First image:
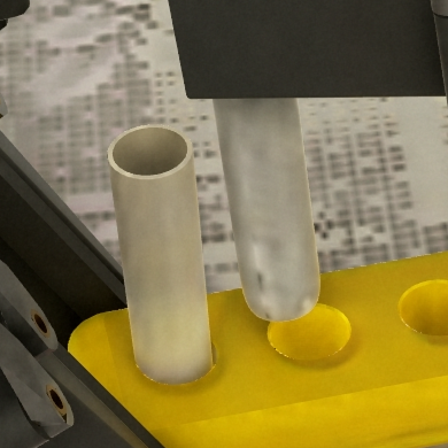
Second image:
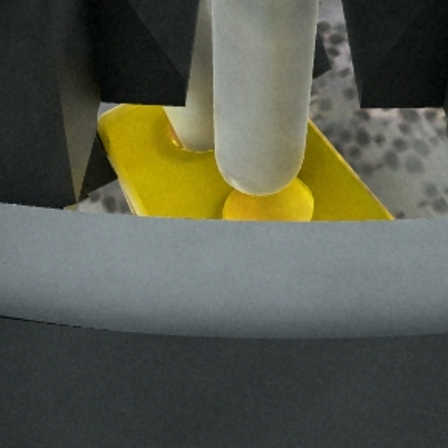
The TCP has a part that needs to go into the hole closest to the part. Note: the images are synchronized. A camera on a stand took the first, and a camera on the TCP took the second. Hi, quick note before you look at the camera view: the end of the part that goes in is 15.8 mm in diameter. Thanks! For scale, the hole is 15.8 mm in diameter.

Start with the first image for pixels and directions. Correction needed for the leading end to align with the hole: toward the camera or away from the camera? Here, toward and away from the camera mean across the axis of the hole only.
Toward
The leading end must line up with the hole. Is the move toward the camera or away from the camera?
Toward
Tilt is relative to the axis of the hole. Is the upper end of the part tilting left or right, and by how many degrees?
Left, 4 degrees
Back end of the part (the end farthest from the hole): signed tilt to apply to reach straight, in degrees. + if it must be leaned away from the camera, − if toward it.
-16°
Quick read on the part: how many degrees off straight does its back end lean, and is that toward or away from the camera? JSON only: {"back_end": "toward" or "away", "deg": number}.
{"back_end": "away", "deg": 16}
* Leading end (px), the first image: (284, 311)
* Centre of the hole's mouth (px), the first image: (309, 331)
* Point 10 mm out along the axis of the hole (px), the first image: (307, 294)
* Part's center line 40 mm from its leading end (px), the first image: (259, 128)
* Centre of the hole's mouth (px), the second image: (267, 209)
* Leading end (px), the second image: (258, 174)
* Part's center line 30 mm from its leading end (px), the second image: (263, 42)
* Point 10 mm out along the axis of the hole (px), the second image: (255, 179)
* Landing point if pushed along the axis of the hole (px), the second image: (264, 189)
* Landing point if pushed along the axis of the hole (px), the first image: (286, 329)
